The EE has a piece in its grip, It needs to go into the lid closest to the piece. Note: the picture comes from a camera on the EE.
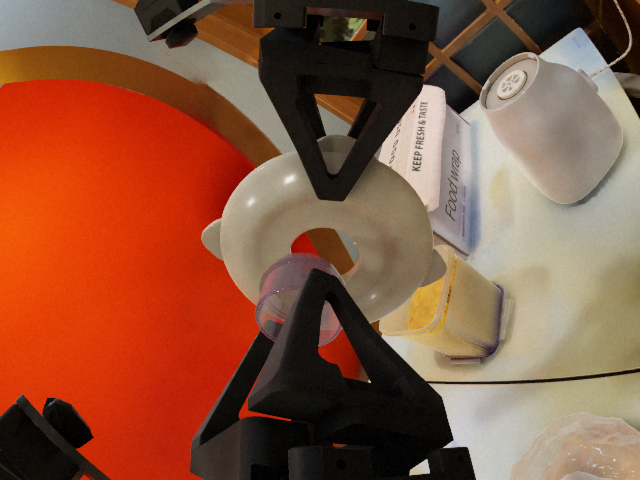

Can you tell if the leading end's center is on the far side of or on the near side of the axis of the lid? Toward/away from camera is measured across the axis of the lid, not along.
near side
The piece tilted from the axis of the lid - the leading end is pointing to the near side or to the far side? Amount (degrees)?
far side, 1 degree
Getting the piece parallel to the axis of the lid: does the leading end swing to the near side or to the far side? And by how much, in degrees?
near side, 1 degree
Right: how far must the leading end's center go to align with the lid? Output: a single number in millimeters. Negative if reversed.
+10
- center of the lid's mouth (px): (323, 264)
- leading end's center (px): (304, 282)
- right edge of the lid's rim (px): (395, 273)
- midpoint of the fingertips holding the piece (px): (298, 301)
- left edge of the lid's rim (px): (251, 253)
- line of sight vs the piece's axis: 40 degrees
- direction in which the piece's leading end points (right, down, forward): [0.06, -0.53, 0.85]
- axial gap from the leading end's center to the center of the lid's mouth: 25 mm
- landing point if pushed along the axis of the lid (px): (308, 256)
